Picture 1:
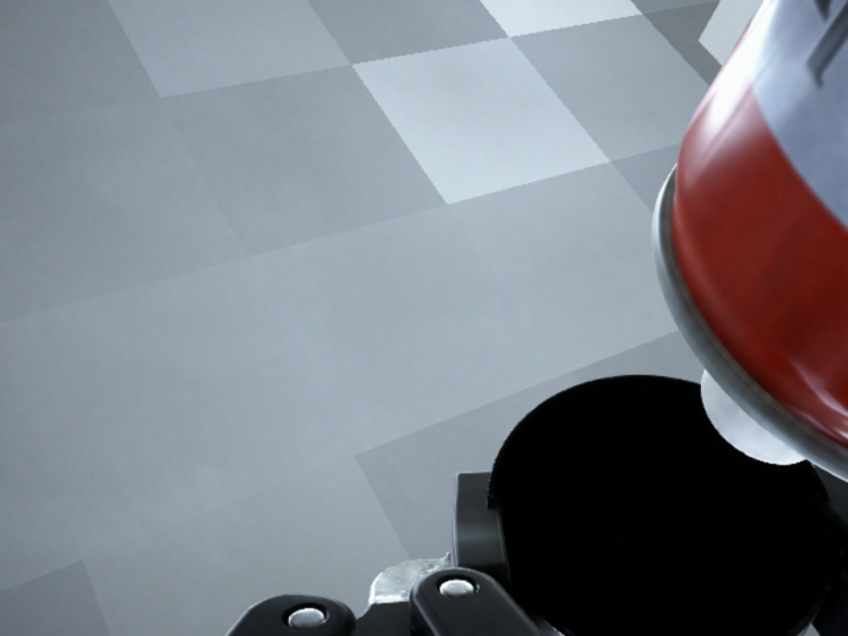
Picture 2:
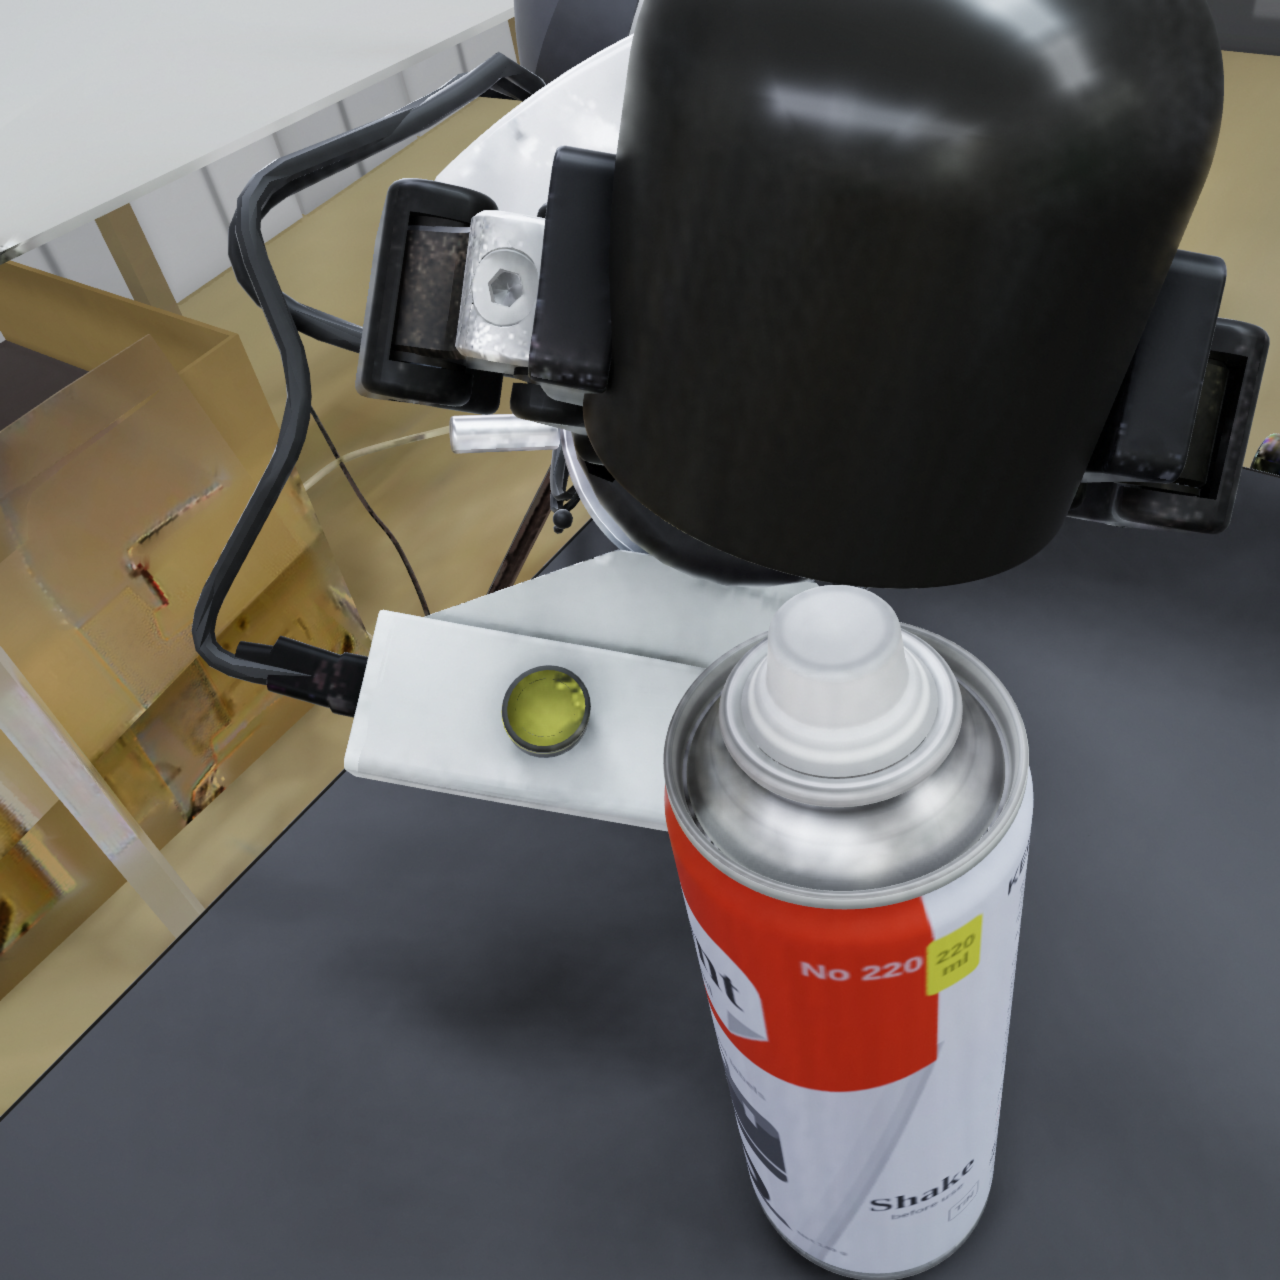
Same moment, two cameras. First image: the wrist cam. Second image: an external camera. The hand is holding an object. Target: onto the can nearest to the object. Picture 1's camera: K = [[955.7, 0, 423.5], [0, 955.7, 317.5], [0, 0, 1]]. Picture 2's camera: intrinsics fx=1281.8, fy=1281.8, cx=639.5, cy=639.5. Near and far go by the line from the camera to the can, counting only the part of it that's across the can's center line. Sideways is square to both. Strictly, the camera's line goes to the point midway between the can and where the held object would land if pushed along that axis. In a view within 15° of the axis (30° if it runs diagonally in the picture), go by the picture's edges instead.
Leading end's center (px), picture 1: (658,504)
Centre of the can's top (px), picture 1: (759,408)
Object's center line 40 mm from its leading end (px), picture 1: (629,622)
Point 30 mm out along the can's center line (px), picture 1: (659,509)
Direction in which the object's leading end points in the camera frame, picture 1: [-0.05, -0.69, -0.73]
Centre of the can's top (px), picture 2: (834,627)
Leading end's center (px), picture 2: (826,434)
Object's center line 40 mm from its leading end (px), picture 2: (930,44)
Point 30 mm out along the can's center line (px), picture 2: (821,436)
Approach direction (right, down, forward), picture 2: [0.15, 0.69, 0.71]
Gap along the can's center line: 31.4 mm
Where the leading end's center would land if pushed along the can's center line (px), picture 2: (838,635)
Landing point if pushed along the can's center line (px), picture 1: (760,399)
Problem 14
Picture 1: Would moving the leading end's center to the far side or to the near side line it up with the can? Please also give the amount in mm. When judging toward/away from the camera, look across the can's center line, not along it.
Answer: Near side, 1.4 mm
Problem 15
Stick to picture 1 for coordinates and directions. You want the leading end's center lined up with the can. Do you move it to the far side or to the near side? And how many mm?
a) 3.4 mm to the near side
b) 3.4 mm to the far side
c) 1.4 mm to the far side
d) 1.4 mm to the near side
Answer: d
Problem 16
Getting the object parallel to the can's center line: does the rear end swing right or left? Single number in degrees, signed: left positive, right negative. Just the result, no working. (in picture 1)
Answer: 16
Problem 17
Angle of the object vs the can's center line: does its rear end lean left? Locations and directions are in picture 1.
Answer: No
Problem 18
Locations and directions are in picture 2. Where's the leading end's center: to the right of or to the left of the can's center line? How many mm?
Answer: Right, 0.5 mm
